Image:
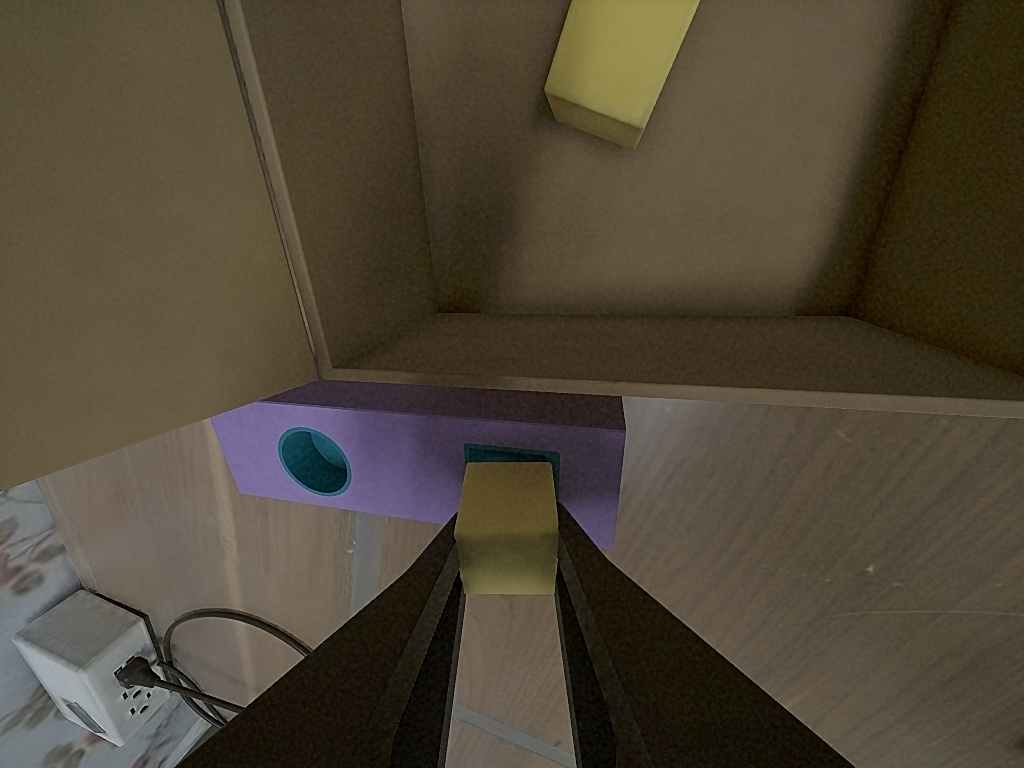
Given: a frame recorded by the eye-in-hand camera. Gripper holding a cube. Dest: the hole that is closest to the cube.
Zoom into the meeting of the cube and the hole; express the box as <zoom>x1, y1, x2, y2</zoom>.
<zoom>400, 410, 610, 620</zoom>
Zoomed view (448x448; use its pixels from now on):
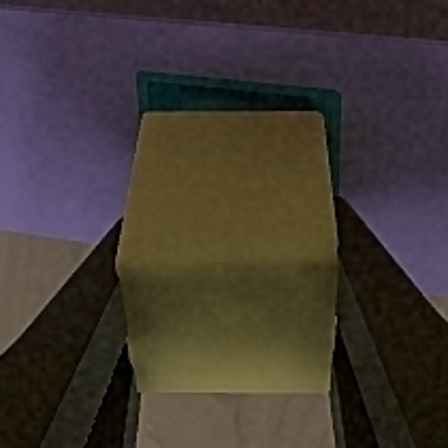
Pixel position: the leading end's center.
[234, 174]
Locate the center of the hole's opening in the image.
[238, 165]
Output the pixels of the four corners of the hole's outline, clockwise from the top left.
[146, 80], [329, 99], [326, 246], [159, 222]
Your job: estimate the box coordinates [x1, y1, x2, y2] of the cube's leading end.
[142, 108, 323, 233]
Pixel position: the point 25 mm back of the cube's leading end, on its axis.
[229, 329]
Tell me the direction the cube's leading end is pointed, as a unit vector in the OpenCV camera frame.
[0.02, -0.49, 0.87]
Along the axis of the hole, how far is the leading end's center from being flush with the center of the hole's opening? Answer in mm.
4.8 mm
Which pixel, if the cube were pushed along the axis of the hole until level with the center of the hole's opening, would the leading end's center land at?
[241, 154]
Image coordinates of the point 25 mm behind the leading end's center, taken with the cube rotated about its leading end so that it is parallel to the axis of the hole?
[187, 310]
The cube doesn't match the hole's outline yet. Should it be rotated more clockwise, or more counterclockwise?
It should be rotated more counterclockwise.
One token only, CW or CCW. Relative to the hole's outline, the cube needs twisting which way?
CCW
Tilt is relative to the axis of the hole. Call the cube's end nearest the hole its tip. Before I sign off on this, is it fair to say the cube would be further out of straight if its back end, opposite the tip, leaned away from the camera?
Yes
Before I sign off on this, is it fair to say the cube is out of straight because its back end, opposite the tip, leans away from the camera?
Yes
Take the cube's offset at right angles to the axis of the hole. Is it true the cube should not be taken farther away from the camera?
No
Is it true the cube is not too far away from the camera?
Yes
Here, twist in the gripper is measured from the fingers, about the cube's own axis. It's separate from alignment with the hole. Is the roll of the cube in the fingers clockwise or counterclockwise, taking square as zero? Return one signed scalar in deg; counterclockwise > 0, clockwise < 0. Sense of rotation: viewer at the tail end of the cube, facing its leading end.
0
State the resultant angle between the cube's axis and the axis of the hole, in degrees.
13 degrees
